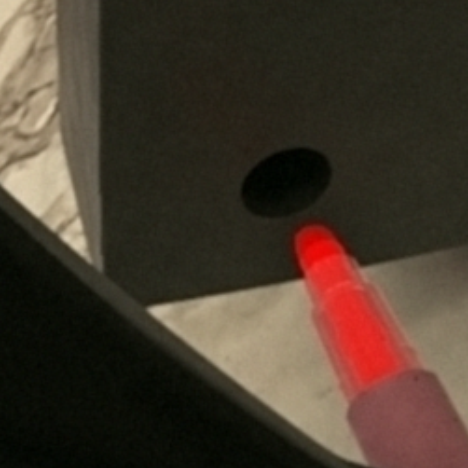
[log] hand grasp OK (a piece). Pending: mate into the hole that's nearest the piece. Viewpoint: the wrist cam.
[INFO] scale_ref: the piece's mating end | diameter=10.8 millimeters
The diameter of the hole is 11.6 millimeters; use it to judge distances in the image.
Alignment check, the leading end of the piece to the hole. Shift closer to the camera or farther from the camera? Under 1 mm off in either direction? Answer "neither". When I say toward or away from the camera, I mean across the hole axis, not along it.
closer

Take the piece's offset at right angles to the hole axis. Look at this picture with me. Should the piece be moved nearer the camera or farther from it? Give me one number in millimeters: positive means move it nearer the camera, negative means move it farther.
+6.3 mm

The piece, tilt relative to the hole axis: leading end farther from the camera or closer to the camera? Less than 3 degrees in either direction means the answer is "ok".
ok
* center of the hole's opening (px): [286, 183]
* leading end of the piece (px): [308, 229]
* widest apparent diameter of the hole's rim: 96 px
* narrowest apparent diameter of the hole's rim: 63 px
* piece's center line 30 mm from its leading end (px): [407, 427]
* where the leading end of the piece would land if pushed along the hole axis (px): [301, 213]
